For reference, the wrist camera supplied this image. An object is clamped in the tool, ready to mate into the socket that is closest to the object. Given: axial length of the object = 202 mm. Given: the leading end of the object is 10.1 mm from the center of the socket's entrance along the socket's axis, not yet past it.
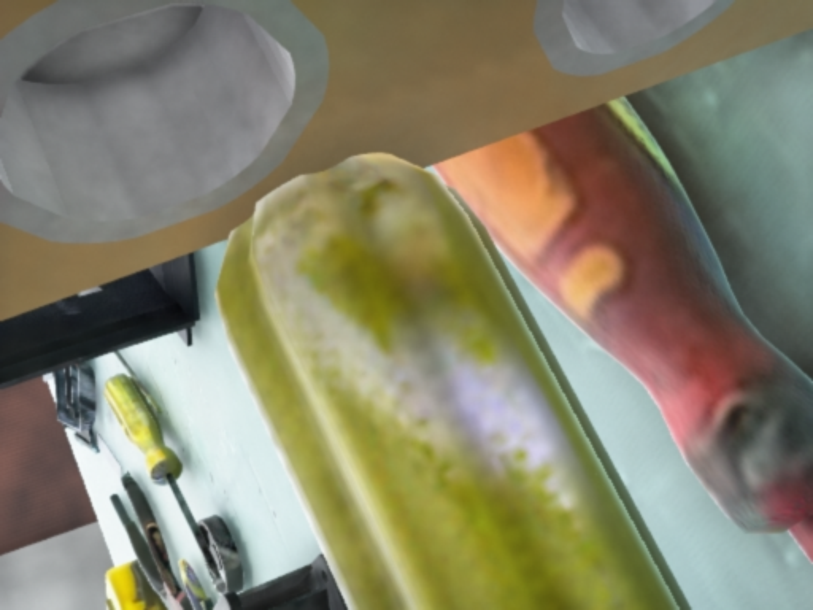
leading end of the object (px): (317, 207)
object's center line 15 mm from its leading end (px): (413, 399)
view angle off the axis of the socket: 52°
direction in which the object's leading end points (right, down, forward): [-0.45, -0.87, 0.23]
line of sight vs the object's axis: 70°
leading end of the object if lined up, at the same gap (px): (204, 239)
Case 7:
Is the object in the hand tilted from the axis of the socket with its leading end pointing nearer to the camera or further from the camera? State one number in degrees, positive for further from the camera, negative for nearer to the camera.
-9
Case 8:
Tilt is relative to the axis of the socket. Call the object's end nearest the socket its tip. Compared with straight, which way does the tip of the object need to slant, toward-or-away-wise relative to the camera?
Away from the camera
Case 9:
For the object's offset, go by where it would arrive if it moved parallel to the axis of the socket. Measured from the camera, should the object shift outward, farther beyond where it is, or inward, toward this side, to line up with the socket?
Inward
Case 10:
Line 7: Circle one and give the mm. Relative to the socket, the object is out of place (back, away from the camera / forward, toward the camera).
Back, away from the camera, 2.6 mm
